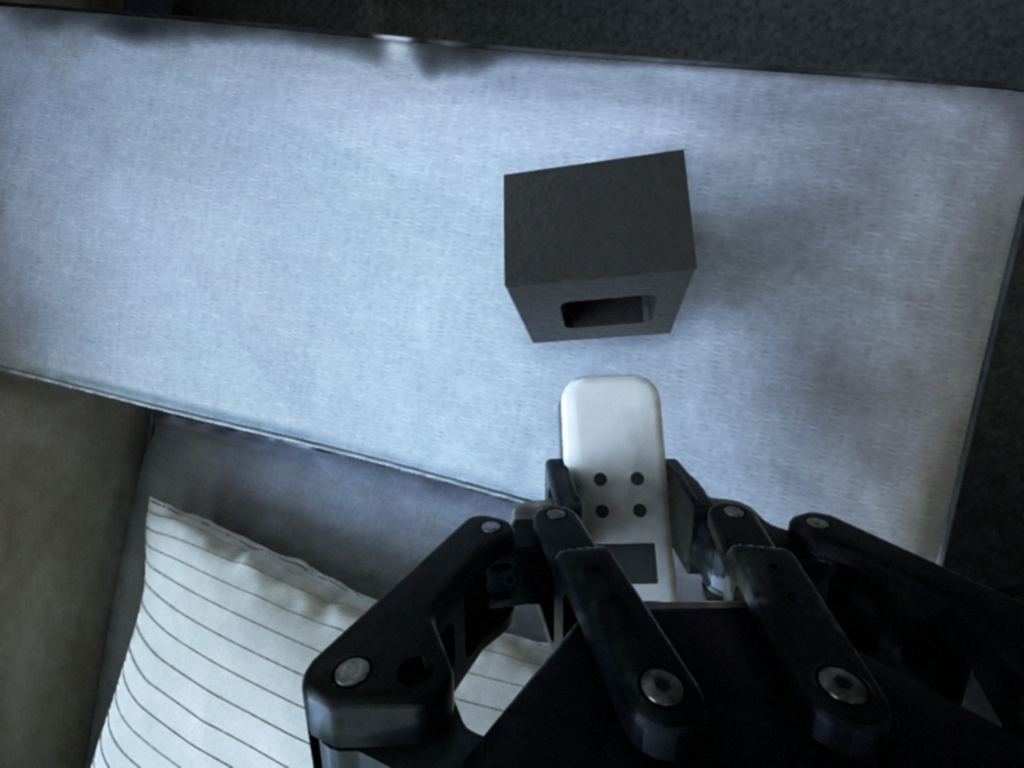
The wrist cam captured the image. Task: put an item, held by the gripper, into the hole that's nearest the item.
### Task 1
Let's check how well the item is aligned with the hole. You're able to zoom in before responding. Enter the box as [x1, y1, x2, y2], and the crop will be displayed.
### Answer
[430, 250, 860, 680]
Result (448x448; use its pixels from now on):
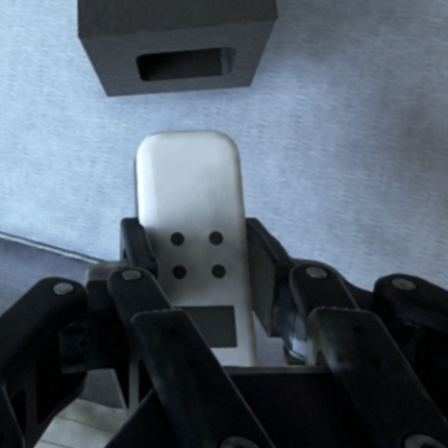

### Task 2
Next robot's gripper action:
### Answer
Twist the item 10 degrees counterclockwise, as seen from its tail end. Shift the item 2.8 mm right and 1.6 mm farther from the camera. Then push it straight in.

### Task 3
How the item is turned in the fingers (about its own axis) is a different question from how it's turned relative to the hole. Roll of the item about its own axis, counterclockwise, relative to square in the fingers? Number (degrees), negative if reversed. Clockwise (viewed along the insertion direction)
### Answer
0

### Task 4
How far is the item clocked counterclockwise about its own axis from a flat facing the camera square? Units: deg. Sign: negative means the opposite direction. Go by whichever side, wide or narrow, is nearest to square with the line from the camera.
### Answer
-11
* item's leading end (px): (181, 136)
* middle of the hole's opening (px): (185, 65)
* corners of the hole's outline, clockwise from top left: (134, 54), (238, 45), (230, 75), (141, 81)
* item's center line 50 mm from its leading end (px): (191, 283)
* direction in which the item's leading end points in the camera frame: [-0.02, -0.98, 0.22]
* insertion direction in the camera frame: [-0.01, -0.97, 0.23]
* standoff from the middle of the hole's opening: 27.5 mm
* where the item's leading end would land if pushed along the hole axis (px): (177, 64)
